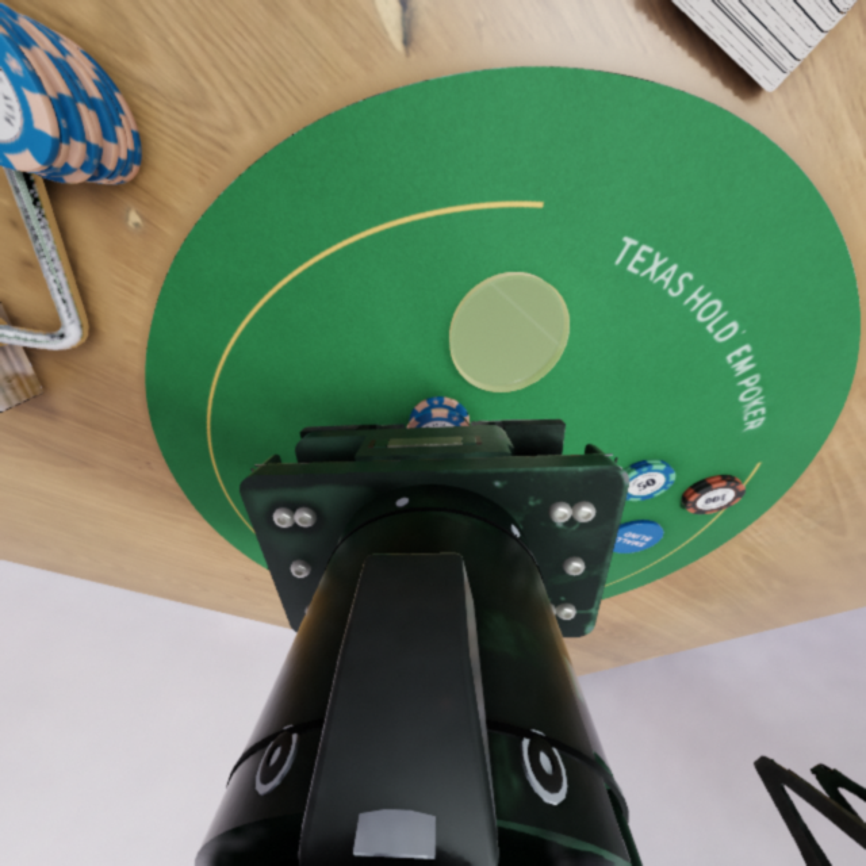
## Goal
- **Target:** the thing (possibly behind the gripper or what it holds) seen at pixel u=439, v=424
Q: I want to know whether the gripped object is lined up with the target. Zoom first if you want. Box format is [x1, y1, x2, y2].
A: [340, 340, 480, 480]
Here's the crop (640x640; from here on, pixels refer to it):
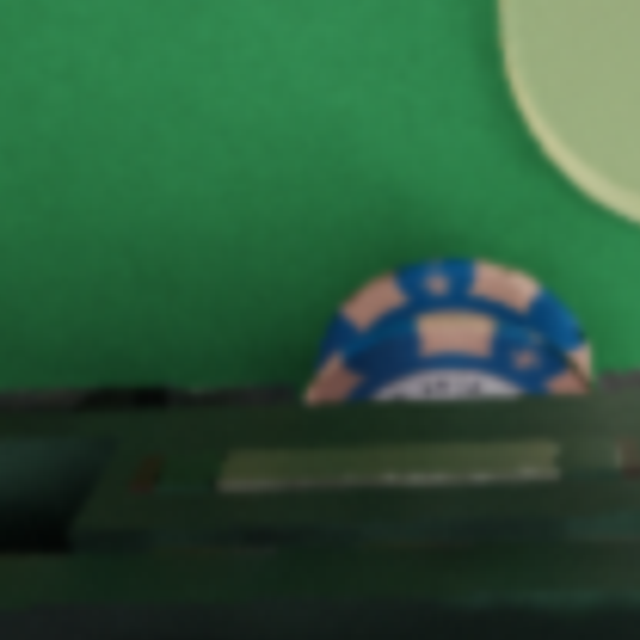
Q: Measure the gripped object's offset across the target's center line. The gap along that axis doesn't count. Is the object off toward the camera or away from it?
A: toward
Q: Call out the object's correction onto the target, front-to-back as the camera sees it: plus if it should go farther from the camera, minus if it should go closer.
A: +3 mm
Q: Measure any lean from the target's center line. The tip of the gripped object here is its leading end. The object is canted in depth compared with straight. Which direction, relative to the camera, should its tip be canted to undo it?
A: Away from the camera
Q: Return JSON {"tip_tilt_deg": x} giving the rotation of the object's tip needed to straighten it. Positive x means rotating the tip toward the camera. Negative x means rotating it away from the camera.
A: {"tip_tilt_deg": -6}
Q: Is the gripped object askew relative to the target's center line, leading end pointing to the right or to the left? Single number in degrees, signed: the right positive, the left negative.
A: 0
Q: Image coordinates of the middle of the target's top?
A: [452, 387]
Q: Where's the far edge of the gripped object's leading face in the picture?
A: [451, 525]
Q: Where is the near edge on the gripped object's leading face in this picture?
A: [450, 310]
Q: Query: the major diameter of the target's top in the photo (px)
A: 275 px
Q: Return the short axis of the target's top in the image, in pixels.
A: 223 px
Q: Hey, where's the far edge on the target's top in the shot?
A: [453, 493]
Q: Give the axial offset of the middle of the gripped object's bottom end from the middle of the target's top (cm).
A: 1.3 cm
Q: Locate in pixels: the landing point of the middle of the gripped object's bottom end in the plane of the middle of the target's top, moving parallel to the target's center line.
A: [450, 369]
